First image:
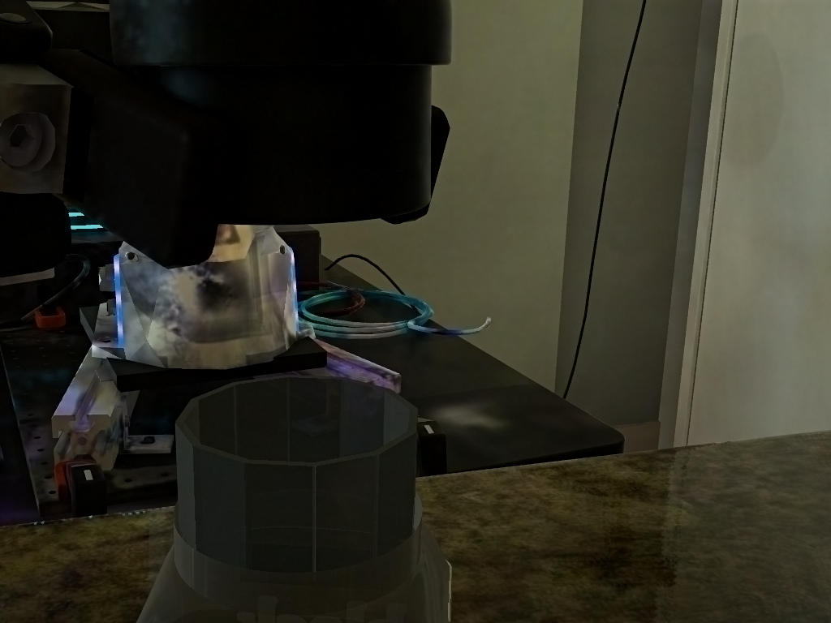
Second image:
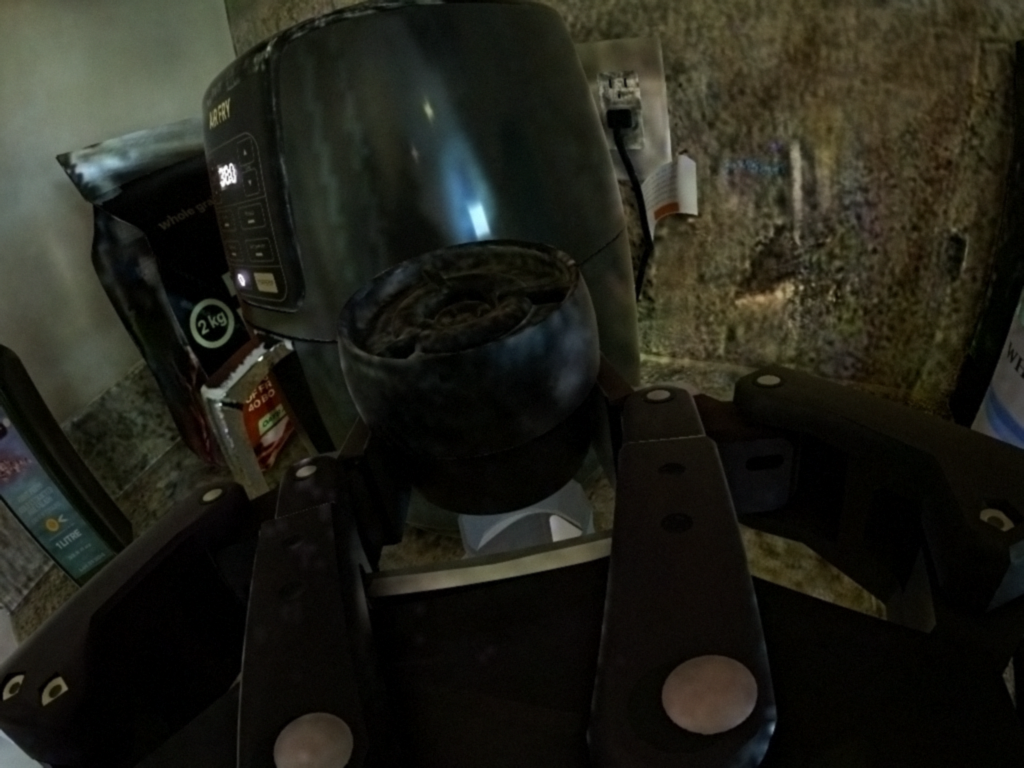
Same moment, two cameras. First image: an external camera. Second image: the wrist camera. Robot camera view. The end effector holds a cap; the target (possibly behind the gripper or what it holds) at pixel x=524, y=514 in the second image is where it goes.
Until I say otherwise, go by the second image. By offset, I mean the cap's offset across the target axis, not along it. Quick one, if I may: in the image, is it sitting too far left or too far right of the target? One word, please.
left
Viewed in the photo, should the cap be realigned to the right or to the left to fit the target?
Right
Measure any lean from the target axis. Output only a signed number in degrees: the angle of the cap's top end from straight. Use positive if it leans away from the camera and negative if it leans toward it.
-3.2
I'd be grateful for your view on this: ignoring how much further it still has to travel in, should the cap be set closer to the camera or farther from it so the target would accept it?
farther
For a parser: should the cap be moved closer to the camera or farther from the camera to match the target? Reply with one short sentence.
It should be moved farther from the camera.
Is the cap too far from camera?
No
